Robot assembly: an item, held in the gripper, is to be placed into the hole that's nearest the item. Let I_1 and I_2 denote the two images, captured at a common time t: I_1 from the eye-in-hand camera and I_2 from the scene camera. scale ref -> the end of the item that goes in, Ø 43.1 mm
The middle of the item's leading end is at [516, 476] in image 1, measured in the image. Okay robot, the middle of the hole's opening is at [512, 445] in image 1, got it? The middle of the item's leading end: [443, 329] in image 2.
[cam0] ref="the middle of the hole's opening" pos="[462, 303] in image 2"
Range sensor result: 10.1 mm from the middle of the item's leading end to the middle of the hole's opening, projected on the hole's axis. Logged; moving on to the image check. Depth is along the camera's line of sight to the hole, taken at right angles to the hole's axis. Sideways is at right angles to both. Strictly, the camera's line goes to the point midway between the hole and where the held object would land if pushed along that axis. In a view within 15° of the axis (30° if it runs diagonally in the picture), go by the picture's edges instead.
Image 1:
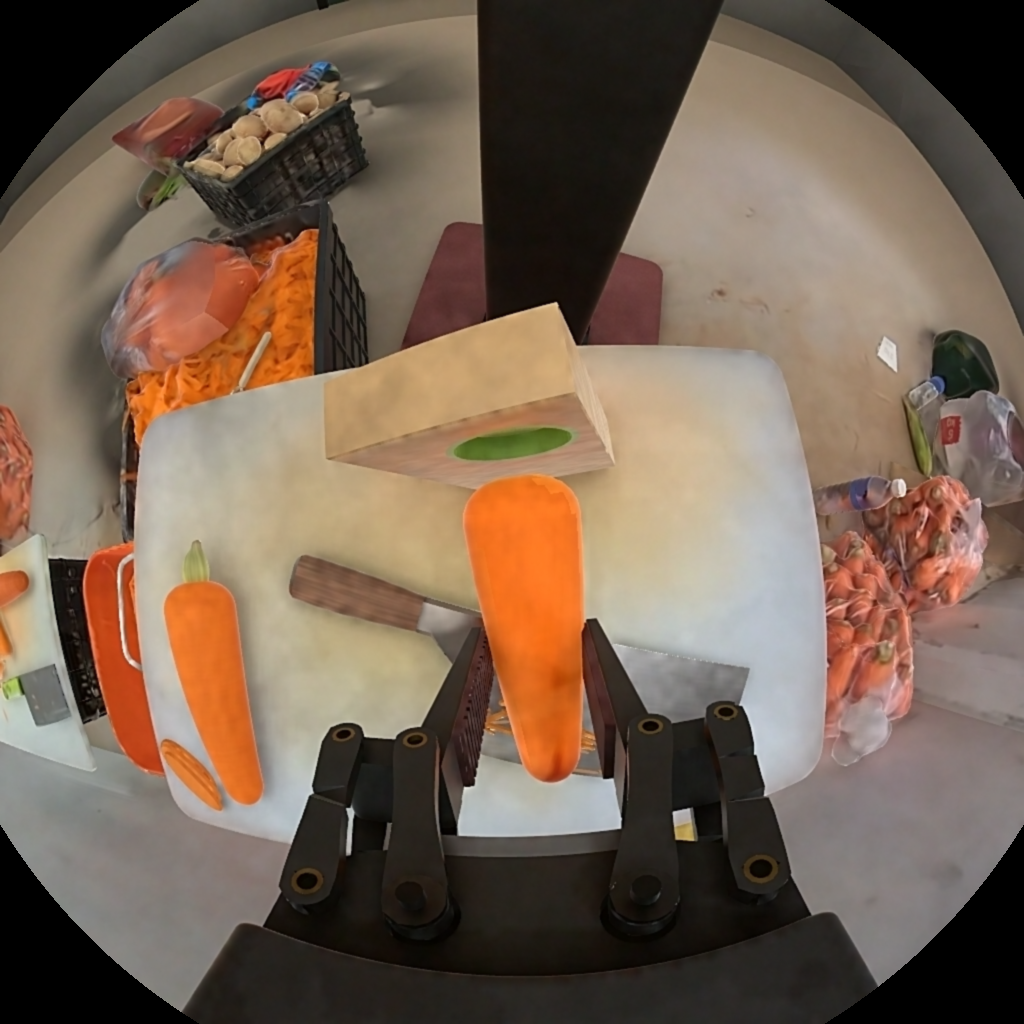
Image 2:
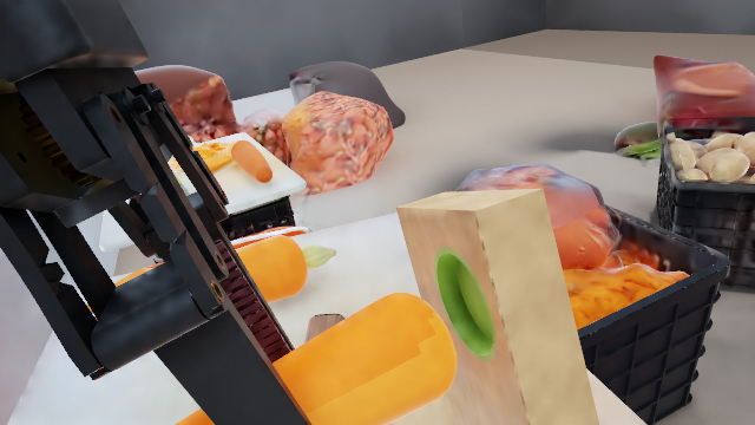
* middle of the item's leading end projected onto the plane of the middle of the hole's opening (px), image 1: [513, 451]
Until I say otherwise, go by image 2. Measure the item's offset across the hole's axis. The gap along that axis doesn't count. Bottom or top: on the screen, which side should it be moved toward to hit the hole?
top
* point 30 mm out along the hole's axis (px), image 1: [524, 526]
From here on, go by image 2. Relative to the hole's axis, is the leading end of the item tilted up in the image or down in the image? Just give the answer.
up
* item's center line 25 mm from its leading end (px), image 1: [524, 539]
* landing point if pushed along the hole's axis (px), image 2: [464, 320]
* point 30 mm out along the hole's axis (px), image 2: [397, 329]
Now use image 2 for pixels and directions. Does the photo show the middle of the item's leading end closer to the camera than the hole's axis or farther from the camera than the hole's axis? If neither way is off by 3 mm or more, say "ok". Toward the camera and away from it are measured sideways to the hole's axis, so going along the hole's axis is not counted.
farther
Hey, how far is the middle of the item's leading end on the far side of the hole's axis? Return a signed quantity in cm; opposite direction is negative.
0.56
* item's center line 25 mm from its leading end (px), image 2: [390, 357]
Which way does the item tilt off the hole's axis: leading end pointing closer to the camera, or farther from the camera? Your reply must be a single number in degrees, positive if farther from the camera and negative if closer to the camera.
-6
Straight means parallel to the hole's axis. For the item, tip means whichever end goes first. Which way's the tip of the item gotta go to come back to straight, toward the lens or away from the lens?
Away
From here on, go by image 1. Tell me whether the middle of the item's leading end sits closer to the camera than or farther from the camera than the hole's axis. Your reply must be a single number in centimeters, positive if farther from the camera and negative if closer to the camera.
0.87
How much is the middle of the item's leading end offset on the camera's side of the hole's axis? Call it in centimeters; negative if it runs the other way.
-0.87
